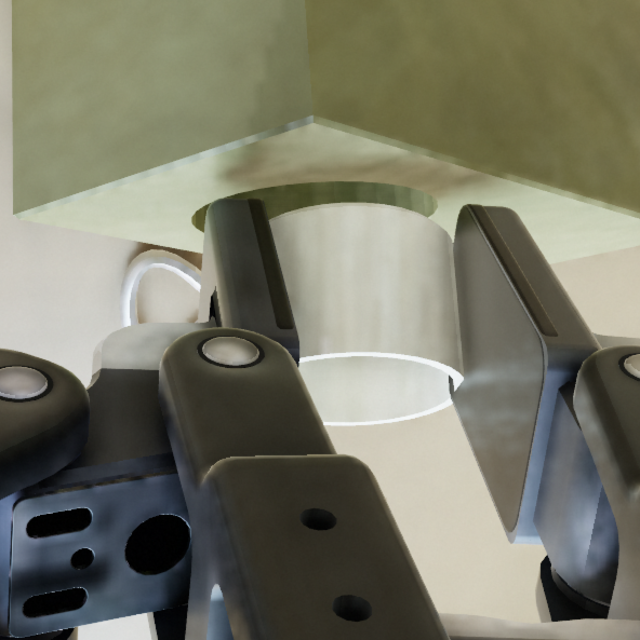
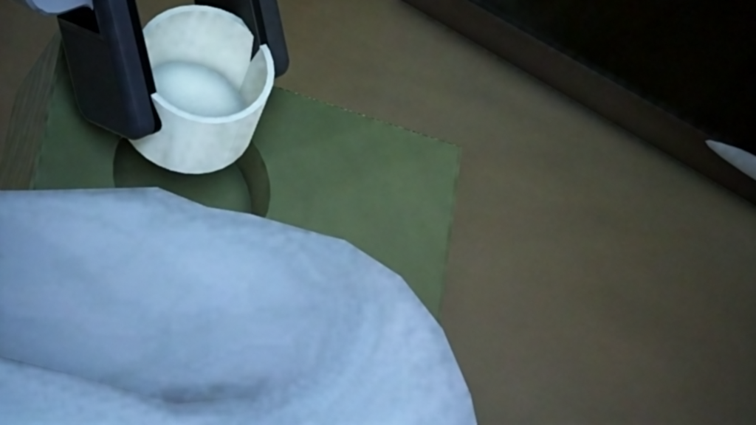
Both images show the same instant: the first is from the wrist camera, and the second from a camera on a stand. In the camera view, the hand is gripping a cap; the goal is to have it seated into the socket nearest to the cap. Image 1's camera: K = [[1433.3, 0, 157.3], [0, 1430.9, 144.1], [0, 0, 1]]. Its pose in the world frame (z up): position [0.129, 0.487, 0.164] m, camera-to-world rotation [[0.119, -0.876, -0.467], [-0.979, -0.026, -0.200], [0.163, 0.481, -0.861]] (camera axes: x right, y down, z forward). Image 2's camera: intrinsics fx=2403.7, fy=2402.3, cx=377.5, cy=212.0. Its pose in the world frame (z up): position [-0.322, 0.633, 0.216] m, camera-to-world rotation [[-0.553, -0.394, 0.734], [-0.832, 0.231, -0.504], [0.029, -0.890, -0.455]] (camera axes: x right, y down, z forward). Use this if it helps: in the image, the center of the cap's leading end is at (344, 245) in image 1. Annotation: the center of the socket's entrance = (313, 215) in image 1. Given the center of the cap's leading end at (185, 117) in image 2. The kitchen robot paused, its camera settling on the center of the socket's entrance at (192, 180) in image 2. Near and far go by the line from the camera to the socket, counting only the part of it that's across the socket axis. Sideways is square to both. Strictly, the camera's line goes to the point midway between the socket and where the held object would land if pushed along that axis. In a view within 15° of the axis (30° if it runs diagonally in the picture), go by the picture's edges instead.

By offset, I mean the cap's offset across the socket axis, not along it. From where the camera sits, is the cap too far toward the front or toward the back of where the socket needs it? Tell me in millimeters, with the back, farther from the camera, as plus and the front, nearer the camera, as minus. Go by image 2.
+5.5 mm

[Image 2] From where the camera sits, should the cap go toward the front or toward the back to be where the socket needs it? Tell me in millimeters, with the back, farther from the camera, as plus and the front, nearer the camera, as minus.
-5.5 mm

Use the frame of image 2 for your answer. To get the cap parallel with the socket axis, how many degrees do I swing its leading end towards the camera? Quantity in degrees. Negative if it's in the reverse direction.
-1

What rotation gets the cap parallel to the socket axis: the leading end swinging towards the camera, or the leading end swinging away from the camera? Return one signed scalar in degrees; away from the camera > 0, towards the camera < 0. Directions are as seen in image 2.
+1
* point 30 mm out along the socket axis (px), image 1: (330, 449)
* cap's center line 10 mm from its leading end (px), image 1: (348, 322)
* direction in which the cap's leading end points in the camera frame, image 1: [0.01, -0.88, 0.48]
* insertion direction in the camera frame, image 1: [-0.04, -0.95, 0.30]
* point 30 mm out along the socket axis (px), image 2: (249, 116)
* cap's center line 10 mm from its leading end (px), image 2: (195, 88)
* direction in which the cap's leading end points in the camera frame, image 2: [-0.26, 0.51, 0.82]
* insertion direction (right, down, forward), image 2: [-0.40, 0.37, 0.84]
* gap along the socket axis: 6.5 mm
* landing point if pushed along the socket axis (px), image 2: (174, 131)
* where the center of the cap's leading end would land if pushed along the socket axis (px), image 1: (340, 194)
